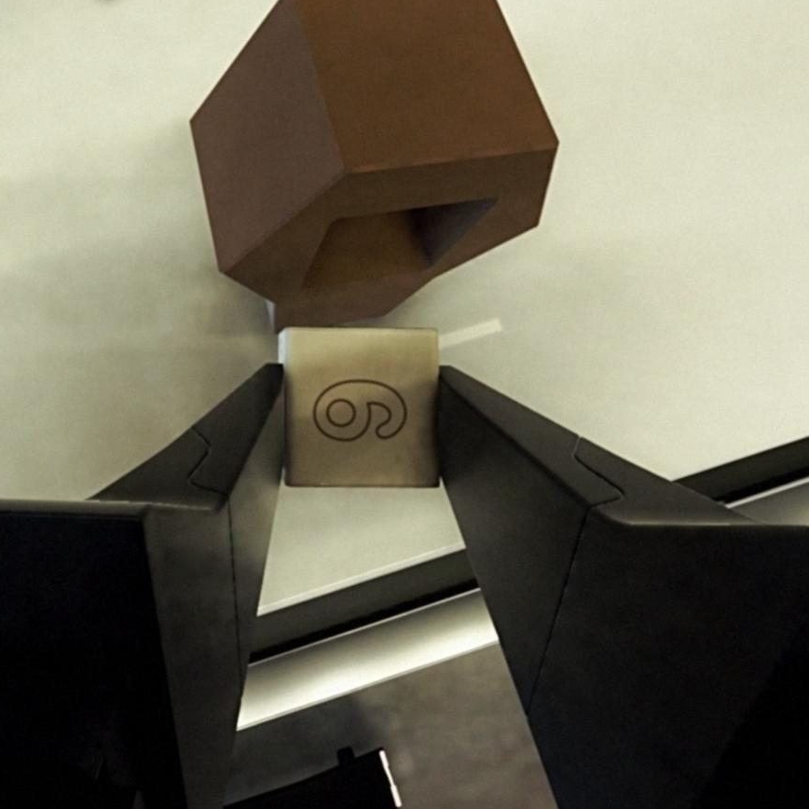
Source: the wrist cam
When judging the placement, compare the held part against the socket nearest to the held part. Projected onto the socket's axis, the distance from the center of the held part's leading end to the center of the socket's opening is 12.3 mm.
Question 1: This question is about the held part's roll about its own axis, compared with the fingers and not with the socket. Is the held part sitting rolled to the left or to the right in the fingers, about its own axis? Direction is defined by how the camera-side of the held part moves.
Right
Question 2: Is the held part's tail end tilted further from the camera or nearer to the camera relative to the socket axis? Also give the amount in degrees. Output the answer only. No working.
Further, 9 degrees
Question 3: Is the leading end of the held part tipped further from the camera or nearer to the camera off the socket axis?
Nearer
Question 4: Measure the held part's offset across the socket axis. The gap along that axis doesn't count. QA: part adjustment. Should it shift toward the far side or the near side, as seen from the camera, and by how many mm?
Near side, 9.7 mm
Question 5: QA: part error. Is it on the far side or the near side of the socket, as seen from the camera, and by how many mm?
Far side, 9.7 mm
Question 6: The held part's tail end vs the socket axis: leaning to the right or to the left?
Left
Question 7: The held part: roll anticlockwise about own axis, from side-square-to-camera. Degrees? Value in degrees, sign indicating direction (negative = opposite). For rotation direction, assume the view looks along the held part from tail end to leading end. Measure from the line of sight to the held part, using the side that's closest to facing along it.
-10
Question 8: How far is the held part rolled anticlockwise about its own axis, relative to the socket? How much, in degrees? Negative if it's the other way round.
6
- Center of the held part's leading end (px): (349, 331)
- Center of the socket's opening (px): (388, 248)
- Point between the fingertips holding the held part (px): (345, 387)
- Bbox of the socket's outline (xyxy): [298, 195, 503, 290]
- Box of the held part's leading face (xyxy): [278, 326, 440, 335]
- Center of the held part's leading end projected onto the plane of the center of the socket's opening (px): (335, 280)
